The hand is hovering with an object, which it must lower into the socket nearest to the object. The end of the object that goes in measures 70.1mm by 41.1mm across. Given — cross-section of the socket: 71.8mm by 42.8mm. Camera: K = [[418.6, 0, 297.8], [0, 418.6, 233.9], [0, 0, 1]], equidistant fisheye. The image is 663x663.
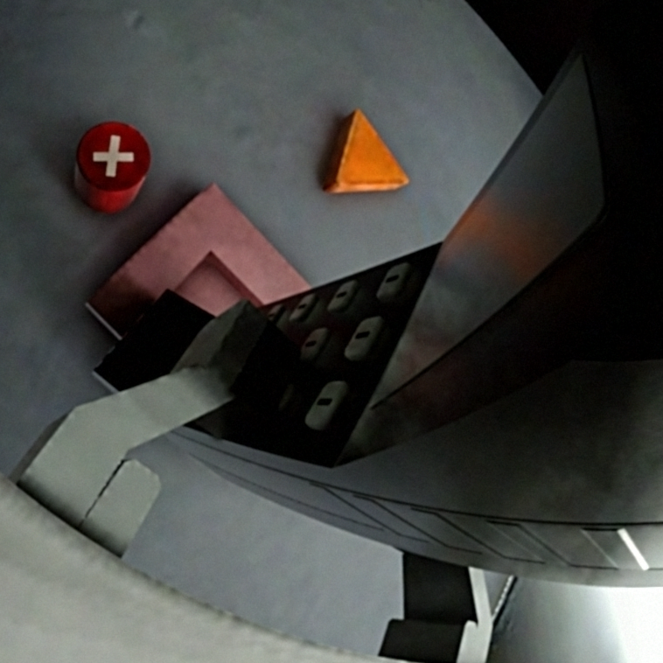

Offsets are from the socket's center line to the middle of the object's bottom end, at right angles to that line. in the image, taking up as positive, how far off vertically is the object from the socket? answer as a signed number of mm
-24.3 mm

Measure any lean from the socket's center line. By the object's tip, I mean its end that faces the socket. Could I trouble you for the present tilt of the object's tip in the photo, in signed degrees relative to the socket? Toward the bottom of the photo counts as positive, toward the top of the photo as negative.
+5°

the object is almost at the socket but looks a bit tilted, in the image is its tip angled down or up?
its tip is angled down.

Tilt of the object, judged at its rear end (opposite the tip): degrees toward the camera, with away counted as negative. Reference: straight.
-2°

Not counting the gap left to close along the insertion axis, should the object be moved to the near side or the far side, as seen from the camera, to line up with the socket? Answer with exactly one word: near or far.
far

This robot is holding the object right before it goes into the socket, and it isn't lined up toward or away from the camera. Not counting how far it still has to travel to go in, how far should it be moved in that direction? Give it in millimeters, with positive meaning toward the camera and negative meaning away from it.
-19.3 mm

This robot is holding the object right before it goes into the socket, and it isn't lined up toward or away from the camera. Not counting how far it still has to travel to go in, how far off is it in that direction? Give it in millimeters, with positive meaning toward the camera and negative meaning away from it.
+19.3 mm
